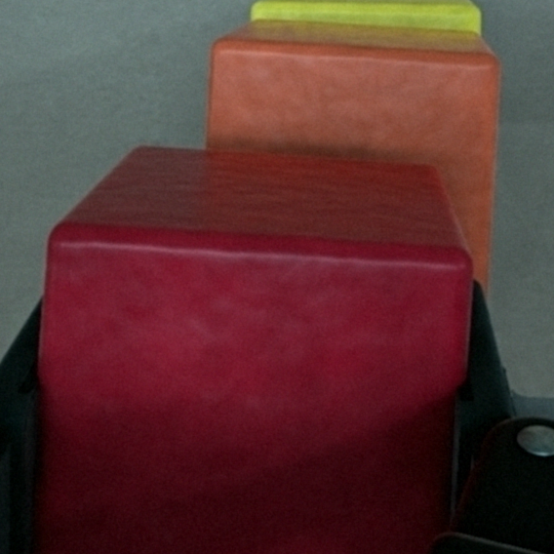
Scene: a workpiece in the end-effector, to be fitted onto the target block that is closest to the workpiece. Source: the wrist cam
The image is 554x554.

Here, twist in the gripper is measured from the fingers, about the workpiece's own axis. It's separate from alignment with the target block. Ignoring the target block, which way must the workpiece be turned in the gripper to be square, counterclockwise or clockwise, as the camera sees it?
It must be turned counterclockwise in the gripper.
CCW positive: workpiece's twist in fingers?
-1.7°
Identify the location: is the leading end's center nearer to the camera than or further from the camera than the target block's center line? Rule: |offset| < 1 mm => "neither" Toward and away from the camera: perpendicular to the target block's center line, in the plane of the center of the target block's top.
Further
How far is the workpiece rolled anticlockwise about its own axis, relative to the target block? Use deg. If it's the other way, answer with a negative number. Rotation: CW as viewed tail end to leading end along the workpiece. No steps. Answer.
-0.7
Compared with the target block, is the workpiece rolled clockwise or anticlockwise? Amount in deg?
0.7° clockwise
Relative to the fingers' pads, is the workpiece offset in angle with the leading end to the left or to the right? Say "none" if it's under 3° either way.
none
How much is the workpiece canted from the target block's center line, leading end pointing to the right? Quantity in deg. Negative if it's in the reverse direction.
-2.9
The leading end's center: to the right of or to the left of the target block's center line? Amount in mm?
5.9 mm left
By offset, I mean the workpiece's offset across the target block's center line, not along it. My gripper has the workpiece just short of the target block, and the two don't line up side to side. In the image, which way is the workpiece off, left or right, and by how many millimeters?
Left, 5.9 mm
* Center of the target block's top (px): [346, 196]
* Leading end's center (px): [275, 307]
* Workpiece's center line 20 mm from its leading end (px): [265, 356]
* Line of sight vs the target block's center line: 13.5°
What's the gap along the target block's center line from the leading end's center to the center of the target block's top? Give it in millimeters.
Hard to tell when looking along the axis: roughly 3 to 24 mm. A look from the side would help.
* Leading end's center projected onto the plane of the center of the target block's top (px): [285, 277]
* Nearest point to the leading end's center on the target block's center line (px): [341, 219]
